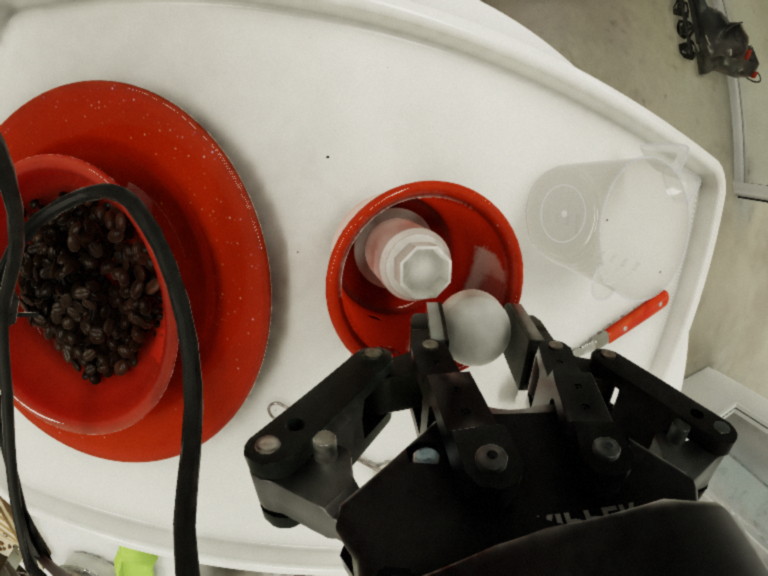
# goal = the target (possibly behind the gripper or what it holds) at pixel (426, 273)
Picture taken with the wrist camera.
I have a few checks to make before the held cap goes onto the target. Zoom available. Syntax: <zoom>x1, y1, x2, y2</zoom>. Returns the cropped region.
<zoom>360, 180, 580, 400</zoom>
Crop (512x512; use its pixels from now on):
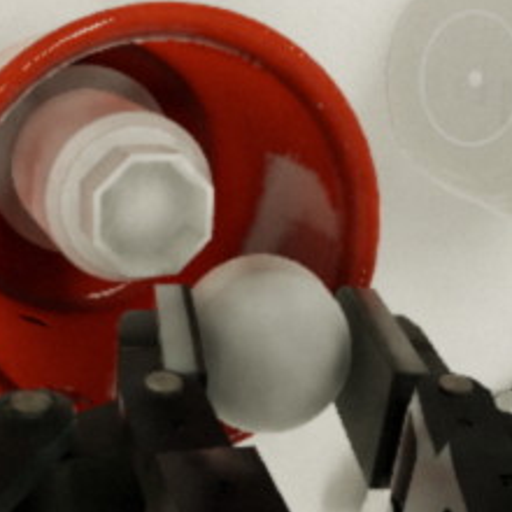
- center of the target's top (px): (155, 216)
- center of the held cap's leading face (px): (258, 338)
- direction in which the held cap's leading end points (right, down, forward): [0.05, -0.11, 0.99]
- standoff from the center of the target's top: 17 mm
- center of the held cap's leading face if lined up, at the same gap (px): (184, 238)
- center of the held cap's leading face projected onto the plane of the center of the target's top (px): (225, 308)
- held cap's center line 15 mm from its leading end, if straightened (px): (291, 367)

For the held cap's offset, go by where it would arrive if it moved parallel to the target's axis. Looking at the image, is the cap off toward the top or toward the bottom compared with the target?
It's off toward the bottom of the image.

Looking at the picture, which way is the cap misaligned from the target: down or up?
Down

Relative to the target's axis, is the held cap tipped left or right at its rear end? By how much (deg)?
left, 14 degrees

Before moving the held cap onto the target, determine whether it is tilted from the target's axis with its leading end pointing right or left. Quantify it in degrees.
right, 14 degrees

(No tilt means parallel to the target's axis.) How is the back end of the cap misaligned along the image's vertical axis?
Tilted up

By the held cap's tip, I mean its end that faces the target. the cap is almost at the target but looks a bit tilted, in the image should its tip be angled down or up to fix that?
its tip should be angled up.
